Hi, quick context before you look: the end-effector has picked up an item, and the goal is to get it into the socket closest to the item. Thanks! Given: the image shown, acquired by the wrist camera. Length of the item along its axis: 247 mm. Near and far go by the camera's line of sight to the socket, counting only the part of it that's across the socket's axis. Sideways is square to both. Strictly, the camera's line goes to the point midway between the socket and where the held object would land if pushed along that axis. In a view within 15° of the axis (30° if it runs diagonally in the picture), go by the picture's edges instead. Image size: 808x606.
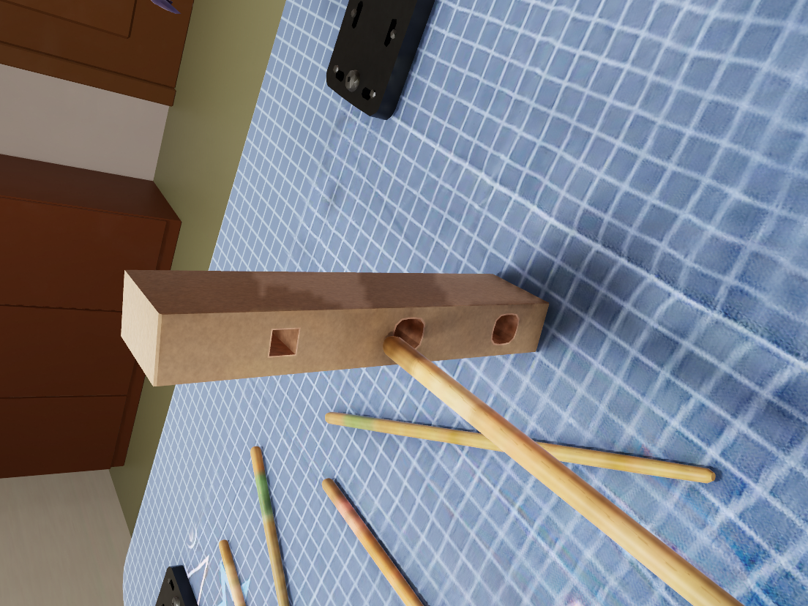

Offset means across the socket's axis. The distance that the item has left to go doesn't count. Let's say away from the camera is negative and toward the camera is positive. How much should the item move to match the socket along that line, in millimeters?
-6.3 mm

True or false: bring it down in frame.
False

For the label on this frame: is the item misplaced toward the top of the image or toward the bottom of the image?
Bottom

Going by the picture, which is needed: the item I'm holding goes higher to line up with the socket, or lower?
higher
